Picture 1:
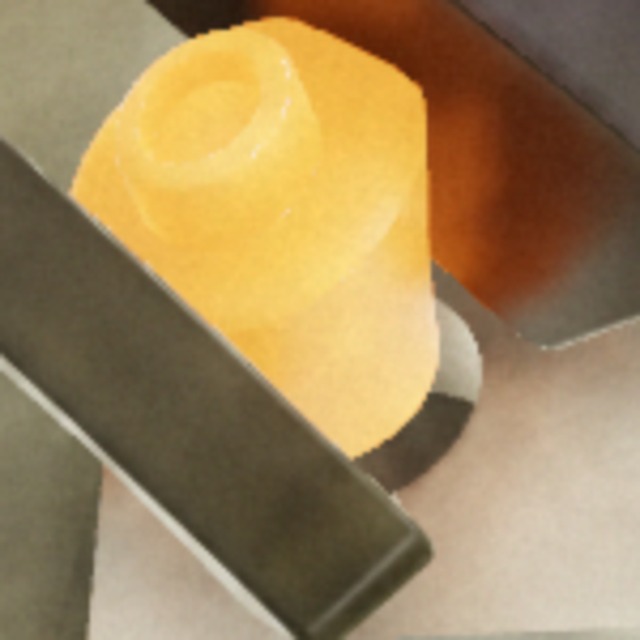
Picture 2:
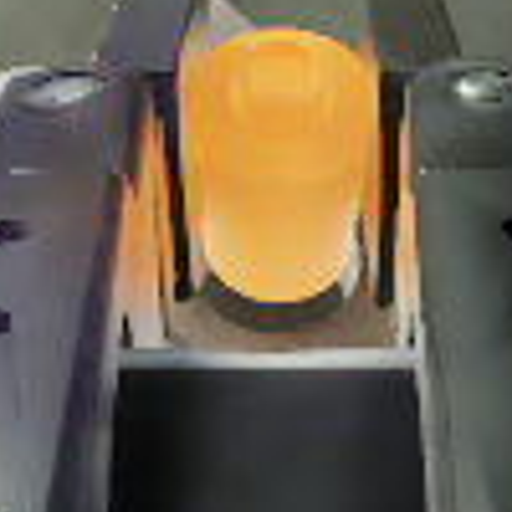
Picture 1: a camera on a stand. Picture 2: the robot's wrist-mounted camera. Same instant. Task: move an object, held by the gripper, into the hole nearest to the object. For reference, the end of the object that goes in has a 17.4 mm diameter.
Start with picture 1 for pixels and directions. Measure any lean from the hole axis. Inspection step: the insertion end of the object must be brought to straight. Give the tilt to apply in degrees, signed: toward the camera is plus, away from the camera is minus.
7°
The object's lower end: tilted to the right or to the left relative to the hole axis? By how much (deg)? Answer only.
left, 3°
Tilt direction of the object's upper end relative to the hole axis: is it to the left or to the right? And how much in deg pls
right, 3°
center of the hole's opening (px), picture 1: [340, 396]
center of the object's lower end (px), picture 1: [316, 364]
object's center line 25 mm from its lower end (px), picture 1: [216, 148]
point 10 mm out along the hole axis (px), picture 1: [297, 327]
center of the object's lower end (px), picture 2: [277, 238]
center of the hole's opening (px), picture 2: [274, 254]
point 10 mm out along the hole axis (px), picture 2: [277, 214]
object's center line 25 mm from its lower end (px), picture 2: [283, 87]
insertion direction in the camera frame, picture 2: [-0.02, 0.41, 0.91]
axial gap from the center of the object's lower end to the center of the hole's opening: 4.8 mm
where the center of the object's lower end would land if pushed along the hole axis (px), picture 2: [276, 257]
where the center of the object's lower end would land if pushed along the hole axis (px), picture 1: [336, 396]
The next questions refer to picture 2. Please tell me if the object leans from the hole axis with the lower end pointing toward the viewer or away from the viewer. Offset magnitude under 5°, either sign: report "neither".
toward
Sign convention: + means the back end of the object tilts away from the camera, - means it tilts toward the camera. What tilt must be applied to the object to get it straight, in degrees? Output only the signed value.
-8
